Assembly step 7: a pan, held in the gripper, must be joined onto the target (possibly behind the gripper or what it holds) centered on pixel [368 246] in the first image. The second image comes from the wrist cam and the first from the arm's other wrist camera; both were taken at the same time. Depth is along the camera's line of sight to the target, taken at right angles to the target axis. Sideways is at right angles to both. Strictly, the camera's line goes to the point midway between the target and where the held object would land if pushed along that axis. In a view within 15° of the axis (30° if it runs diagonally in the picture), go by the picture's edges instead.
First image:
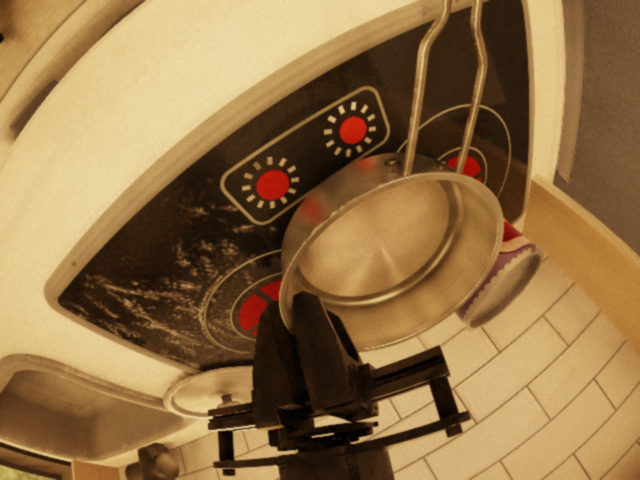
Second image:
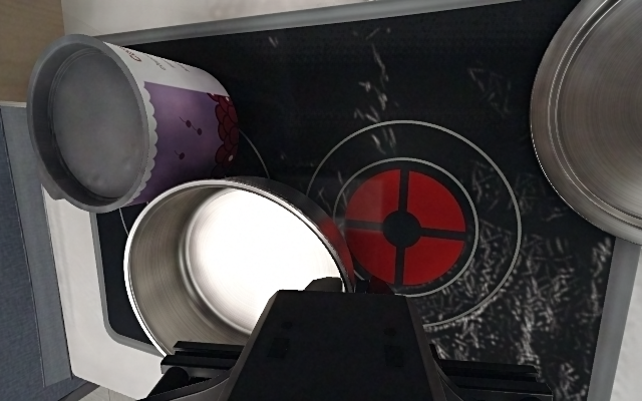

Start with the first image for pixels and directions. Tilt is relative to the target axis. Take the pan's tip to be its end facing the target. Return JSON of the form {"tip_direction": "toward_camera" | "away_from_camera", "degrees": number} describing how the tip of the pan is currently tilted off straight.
{"tip_direction": "away_from_camera", "degrees": 7}

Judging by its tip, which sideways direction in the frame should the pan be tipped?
Left

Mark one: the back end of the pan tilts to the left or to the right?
left

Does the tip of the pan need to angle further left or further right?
Further left

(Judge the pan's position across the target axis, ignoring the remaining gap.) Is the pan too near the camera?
Yes
